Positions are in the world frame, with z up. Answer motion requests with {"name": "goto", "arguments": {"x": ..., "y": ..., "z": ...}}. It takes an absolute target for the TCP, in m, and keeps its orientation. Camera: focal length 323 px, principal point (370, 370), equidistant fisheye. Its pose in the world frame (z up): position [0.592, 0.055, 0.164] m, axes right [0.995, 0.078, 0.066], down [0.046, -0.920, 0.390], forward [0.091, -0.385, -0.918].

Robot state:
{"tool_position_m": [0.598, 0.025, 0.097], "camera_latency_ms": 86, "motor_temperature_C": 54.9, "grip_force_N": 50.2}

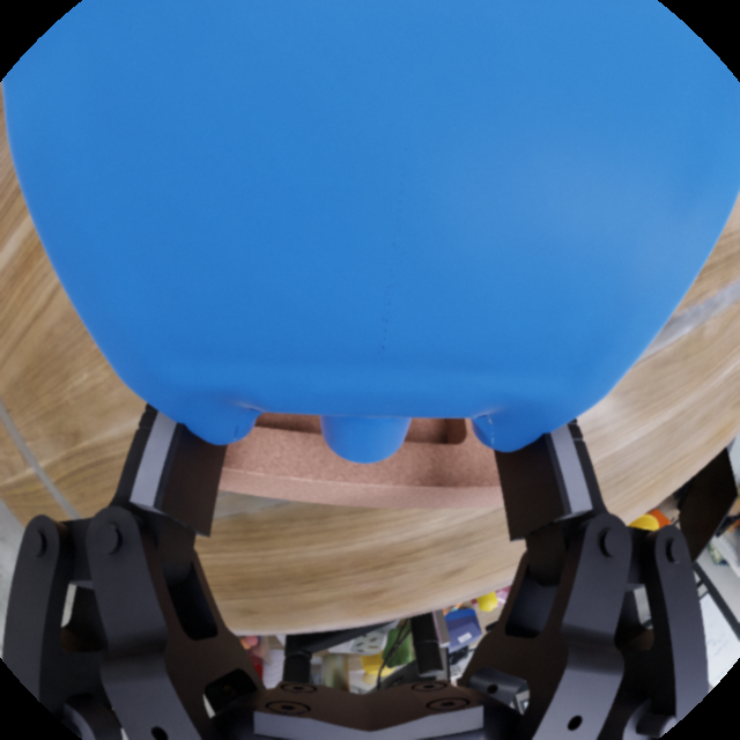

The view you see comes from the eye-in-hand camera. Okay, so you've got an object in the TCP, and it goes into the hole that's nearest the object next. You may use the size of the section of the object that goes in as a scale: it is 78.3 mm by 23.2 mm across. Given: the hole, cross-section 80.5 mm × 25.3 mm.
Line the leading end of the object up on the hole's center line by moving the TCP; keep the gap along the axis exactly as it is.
{"name": "goto", "arguments": {"x": 0.601, "y": 0.037, "z": 0.074}}
